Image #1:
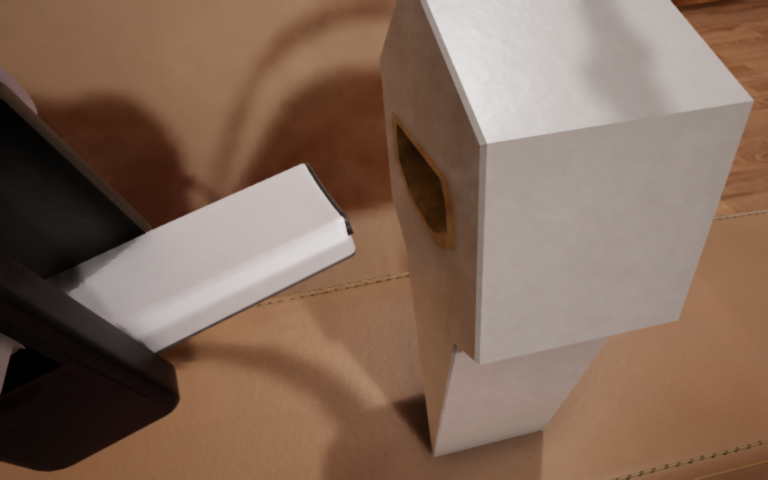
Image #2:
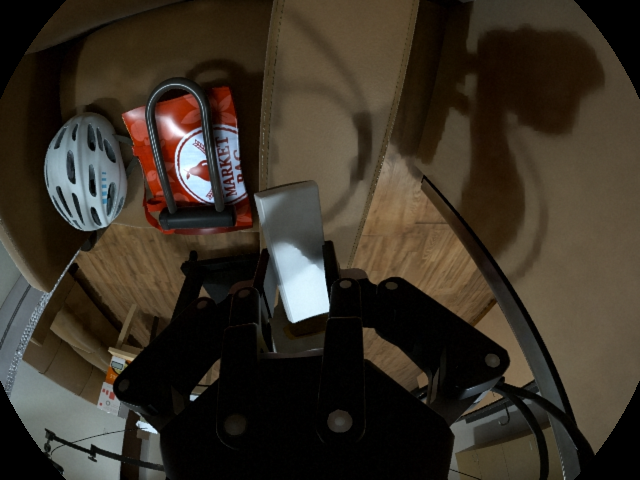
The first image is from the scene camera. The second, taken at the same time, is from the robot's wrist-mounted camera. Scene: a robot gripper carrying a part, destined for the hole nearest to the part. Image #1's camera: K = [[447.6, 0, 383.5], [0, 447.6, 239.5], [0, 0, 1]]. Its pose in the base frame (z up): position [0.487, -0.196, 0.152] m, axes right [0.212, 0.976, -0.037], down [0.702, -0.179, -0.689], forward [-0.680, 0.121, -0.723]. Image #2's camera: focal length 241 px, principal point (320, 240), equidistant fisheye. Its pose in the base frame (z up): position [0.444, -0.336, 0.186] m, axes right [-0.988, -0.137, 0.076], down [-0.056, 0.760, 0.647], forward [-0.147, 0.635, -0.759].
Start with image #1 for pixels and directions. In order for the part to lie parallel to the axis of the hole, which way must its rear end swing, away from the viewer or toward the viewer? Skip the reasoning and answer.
away

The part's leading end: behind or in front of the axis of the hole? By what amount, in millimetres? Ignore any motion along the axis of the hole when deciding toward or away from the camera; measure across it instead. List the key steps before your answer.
Image #1: leading end at (333, 203), hole at (418, 180)
Image #2: leading end at (310, 314), hole at (312, 325)
Let g be the gap along the axis, d the offset away from image #1's camera, and s the offset downward in image #1
s ≈ 1.5 mm
In image #1 it looks 16.0 mm out along the axis: 0.98 g + 0.22 d = 16.0
In image #2 it looks 7.3 mm out along the axis: 0.5 g + 0.71 d + 0.5 s = 7.3
Solving: g = 16.9 mm, d = -2.7 mm
Answer: in front, 2.7 mm

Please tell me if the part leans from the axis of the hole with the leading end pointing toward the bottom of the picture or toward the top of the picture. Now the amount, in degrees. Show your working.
Leading end at (333, 203)
30 mm back along its center line: (178, 277)
If it were straight, that would be at (165, 231)
The difference has a component of 46.3 px toward the bottom of the picture
At about 5.71 px/mm, that's 46.3 / 5.71 = 8.1 mm
Its rear end leans asin(8.1 / 30) = 16° that way, so its leading end points toward the top of the picture
Answer: up, 16 deg

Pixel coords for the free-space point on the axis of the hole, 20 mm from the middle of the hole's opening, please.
(316, 198)

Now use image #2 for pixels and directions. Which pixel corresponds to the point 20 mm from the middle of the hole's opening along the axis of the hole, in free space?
(315, 311)

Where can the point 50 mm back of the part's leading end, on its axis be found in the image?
(298, 255)

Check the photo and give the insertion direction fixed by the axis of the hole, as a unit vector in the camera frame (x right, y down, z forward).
[-0.14, 0.76, 0.63]

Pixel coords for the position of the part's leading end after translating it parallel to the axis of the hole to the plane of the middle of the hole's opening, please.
(308, 326)

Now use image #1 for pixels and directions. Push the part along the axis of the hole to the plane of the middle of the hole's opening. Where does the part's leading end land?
(422, 188)

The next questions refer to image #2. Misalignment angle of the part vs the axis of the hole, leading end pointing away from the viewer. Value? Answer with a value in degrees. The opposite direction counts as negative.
-6

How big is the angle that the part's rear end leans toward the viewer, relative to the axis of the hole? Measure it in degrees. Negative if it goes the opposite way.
-6
